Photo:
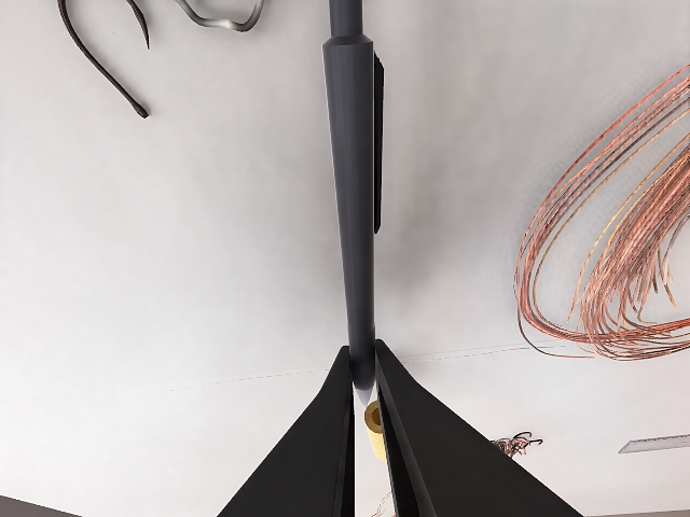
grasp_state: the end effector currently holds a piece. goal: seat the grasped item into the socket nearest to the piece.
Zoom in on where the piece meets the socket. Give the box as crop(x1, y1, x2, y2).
crop(310, 350, 420, 460)
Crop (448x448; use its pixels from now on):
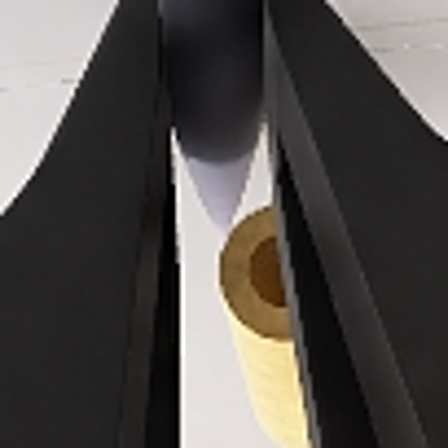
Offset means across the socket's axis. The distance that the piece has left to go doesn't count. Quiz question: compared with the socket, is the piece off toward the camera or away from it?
Toward it
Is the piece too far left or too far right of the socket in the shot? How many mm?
Left, 5.9 mm
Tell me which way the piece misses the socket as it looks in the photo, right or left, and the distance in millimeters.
Left, 5.9 millimeters
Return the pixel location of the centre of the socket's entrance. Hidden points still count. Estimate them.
(283, 270)
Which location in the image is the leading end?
(222, 234)
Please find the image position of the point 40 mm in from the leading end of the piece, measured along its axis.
(216, 34)
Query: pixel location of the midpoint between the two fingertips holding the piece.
(210, 20)
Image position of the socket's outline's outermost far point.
(274, 234)
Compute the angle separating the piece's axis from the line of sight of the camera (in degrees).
23°
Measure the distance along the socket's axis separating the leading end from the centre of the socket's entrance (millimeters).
14.8 mm
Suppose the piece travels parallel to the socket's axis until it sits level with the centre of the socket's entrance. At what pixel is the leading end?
(236, 288)
